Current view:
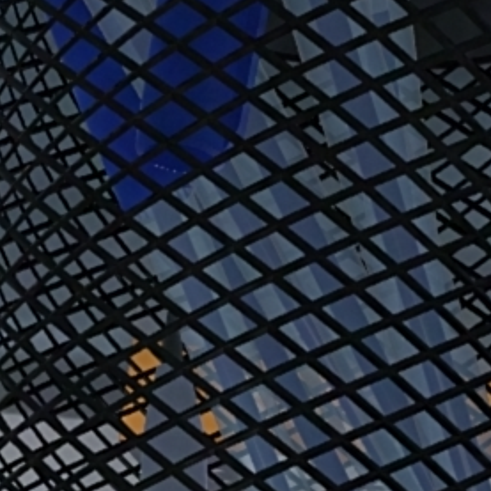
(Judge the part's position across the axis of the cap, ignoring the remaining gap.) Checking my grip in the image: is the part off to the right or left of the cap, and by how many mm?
Right, 1.4 mm

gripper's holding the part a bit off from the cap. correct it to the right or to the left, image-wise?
to the left

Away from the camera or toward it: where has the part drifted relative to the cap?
Toward it

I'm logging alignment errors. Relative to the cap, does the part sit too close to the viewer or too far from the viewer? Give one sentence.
It sits too close to the viewer.

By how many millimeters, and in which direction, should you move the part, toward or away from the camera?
5.0 mm away from the camera

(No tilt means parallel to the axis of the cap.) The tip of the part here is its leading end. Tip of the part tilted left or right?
Left

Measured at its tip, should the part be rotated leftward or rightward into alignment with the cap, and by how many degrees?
Rightward, 10°
